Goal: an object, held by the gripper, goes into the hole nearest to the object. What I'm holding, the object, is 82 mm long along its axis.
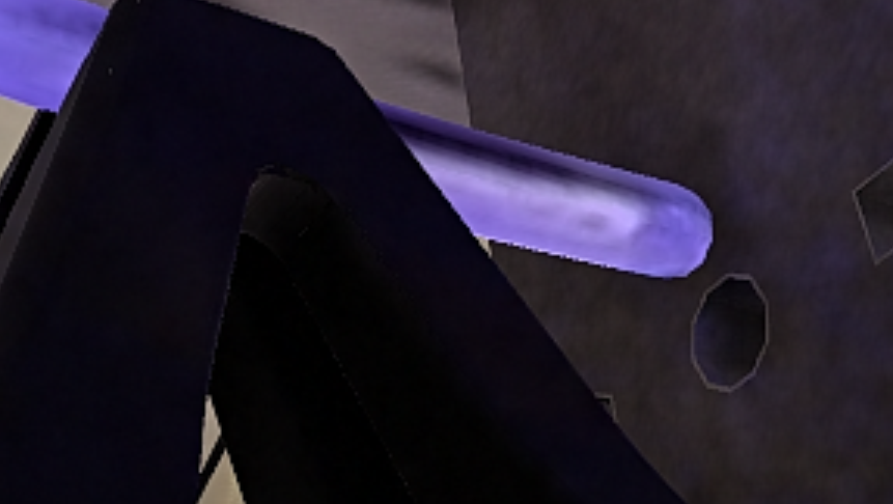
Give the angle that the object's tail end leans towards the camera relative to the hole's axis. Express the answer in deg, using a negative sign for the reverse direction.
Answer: 4
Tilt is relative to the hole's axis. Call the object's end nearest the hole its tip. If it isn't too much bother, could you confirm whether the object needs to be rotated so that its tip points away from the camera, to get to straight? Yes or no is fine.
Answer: No
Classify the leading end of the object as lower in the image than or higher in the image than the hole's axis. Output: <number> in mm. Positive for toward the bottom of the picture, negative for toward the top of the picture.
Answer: -6
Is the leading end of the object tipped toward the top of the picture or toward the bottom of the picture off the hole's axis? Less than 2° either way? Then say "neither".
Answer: neither
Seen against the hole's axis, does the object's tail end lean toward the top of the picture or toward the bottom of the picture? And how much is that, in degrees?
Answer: Down, 1°
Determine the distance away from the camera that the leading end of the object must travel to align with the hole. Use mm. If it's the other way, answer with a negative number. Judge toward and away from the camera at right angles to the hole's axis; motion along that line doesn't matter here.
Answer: 1
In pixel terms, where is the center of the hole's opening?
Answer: x=729, y=331
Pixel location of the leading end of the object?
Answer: x=690, y=238
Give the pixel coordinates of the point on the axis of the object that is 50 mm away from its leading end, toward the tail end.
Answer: x=62, y=57
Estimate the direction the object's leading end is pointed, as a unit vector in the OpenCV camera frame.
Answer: [0.81, 0.27, 0.51]
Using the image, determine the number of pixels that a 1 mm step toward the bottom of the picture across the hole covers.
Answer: 13.7
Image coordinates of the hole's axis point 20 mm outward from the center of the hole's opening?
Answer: x=507, y=269
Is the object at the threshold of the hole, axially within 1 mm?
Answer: No
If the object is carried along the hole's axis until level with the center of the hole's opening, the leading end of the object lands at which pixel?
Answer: x=754, y=257
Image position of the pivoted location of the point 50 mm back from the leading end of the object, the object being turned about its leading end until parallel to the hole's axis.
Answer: x=45, y=40
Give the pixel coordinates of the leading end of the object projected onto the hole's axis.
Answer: x=664, y=313
